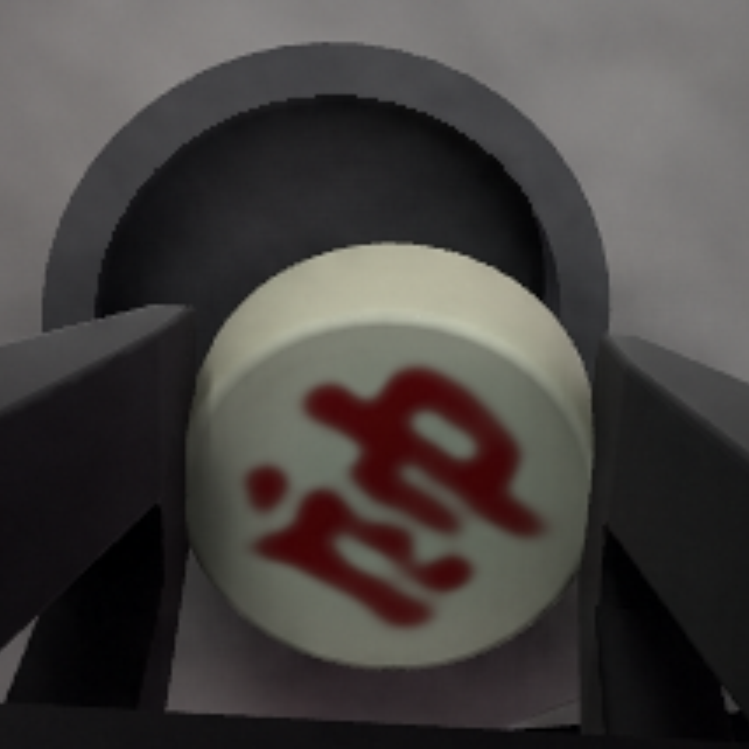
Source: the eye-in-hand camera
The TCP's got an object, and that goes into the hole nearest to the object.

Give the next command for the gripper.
Tilt the object's back end 8.7° right and 4.7° towards the camera, pivoting on its leading end. Shift the object 2.7 mm left and 6.1 mm towards the camera. Then push it straight in.
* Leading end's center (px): (394, 420)
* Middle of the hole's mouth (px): (331, 324)
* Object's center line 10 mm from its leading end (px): (389, 499)
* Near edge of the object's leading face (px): (351, 241)
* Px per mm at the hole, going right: 15.0
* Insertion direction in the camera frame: [-0.13, -0.38, 0.92]
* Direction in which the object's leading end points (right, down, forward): [0.00, -0.48, 0.88]
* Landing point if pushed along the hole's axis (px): (389, 397)
